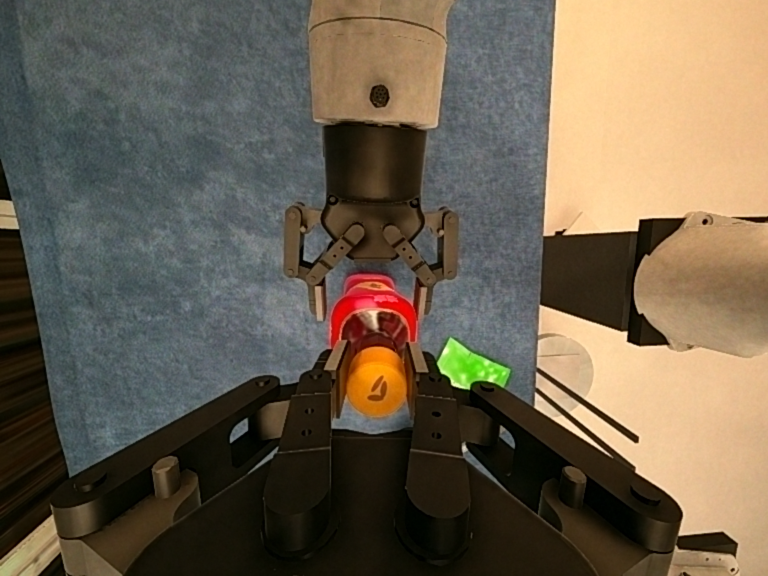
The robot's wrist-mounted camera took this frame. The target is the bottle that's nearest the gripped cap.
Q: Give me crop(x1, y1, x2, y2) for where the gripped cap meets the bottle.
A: crop(320, 310, 420, 410)
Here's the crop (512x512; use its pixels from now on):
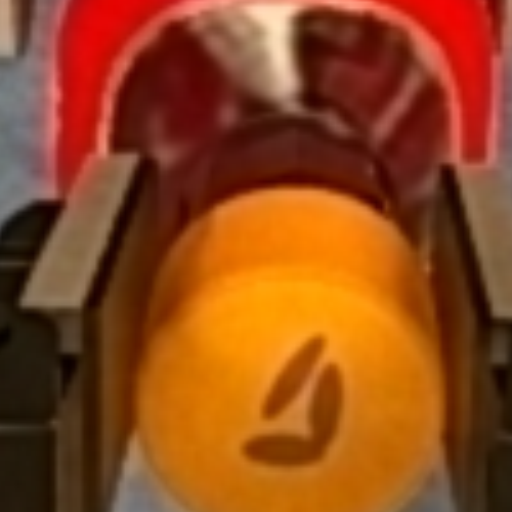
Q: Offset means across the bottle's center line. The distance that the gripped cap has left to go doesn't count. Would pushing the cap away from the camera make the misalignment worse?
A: Yes
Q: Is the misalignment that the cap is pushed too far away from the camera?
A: Yes
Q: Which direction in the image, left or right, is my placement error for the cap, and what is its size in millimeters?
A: Left, 1.1 mm
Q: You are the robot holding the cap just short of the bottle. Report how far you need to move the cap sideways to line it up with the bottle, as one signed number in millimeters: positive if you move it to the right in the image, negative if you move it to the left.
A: +1.1 mm
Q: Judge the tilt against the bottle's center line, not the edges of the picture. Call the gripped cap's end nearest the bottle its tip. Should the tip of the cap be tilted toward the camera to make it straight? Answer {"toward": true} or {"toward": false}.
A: {"toward": false}
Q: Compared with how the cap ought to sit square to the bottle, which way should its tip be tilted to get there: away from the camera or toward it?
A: Away from the camera
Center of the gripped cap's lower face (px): (292, 320)
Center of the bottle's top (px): (297, 280)
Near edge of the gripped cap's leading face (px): (274, 187)
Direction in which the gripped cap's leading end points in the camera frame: [-0.01, -0.21, 0.98]
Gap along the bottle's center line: 0.46 cm
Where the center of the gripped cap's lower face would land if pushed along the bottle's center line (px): (290, 302)
